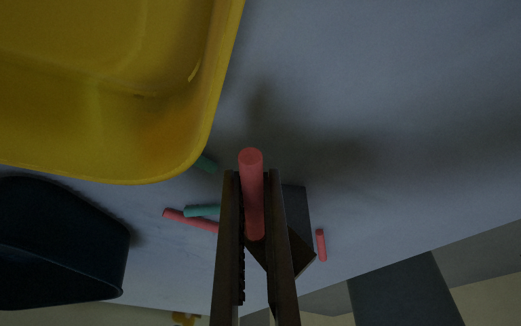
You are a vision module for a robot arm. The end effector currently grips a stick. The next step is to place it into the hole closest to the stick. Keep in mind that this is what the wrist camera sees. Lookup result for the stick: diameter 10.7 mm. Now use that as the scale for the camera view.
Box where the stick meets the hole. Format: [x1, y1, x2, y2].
[210, 180, 310, 280]
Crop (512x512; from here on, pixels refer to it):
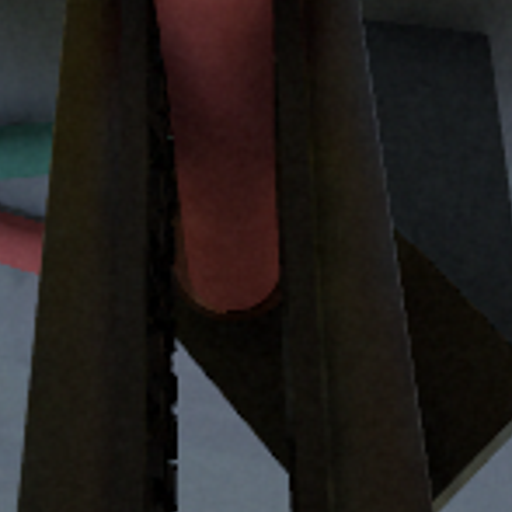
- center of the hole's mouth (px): [233, 247]
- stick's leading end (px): [234, 266]
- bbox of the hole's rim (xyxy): [171, 184, 296, 313]
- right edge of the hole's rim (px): [297, 245]
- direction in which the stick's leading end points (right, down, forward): [0.01, 0.60, 0.80]
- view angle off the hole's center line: 15 deg
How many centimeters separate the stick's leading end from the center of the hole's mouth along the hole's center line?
Can't tell exactly when looking along the axis: probably 0.00 to 0.80 cm. A look from the side would help.
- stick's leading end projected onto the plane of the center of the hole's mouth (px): [239, 270]
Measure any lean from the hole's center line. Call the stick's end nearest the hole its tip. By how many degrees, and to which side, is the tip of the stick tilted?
9° to the left
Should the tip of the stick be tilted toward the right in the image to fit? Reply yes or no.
yes
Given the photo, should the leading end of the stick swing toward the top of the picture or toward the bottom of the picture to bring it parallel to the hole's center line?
up
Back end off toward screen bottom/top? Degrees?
Toward screen top, 13°
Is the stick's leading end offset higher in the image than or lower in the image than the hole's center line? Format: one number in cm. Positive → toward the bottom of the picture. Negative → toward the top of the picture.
0.26
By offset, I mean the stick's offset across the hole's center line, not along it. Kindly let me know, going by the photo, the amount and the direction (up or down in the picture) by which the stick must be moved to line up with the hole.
Up, 2.6 mm
